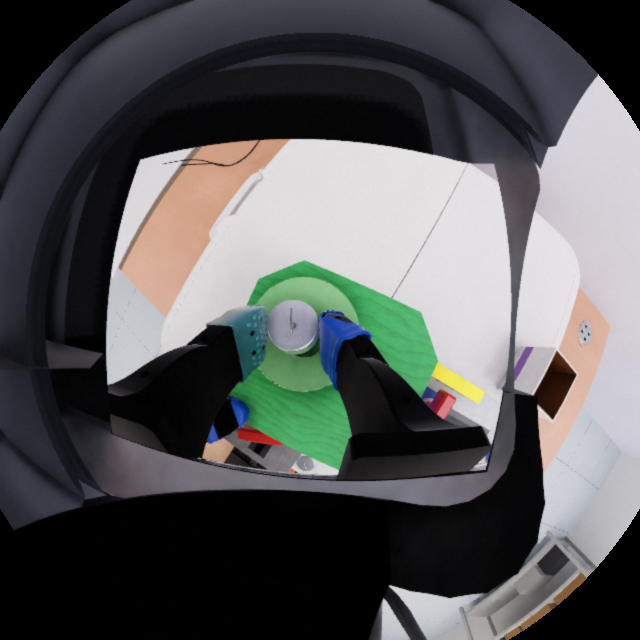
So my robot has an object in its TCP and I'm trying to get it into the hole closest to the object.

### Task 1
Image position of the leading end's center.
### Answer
(295,330)

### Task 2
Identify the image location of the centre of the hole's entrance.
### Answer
(300,334)

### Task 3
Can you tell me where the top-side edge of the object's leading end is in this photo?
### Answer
(295,307)

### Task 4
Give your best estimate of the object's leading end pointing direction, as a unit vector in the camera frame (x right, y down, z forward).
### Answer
[-0.01, 0.22, 0.98]

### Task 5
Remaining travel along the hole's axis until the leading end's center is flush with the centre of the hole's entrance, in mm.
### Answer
Hard to tell when looking along the axis: probably 3 to 19 mm. A side view would settle it.

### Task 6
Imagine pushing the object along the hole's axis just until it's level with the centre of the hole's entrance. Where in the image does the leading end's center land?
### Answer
(302,331)

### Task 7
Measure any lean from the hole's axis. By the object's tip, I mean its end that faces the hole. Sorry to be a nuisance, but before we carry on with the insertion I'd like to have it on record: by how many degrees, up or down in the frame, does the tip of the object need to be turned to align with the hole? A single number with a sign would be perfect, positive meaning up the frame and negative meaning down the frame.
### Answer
+8°

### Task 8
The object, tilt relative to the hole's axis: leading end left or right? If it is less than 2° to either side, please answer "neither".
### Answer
left

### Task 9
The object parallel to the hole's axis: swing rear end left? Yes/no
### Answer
yes
